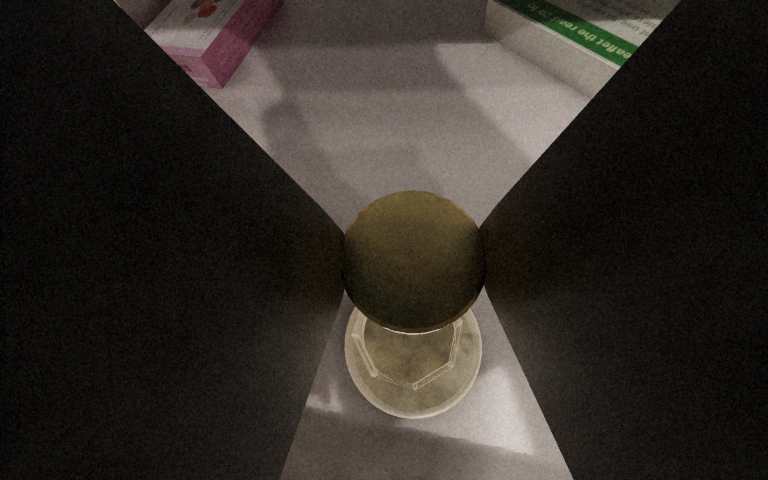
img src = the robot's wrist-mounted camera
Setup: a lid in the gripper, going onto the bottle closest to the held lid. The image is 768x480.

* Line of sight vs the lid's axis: 14 degrees
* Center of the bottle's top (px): [406, 328]
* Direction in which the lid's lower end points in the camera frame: [0.08, 0.32, 0.94]
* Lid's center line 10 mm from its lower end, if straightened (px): [409, 251]
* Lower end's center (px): [411, 265]
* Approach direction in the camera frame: [0.13, 0.43, 0.89]
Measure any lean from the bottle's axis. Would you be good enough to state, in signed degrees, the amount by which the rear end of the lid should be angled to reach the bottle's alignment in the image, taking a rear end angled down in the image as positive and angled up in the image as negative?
-7°
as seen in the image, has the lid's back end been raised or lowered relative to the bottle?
it's been lowered.
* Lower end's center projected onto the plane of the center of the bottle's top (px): [413, 275]
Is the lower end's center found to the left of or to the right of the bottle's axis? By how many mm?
2.5 mm right
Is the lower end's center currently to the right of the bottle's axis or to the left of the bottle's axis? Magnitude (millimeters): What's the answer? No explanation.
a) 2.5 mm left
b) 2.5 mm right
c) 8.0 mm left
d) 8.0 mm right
b
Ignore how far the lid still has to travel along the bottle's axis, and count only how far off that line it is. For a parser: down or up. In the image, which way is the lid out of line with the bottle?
up
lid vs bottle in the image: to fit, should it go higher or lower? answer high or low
low
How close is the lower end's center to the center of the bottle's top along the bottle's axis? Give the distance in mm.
Unclear from nearly end-on: probably 1 to 12 mm. A look from the side would help.
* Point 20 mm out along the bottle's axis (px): [400, 312]
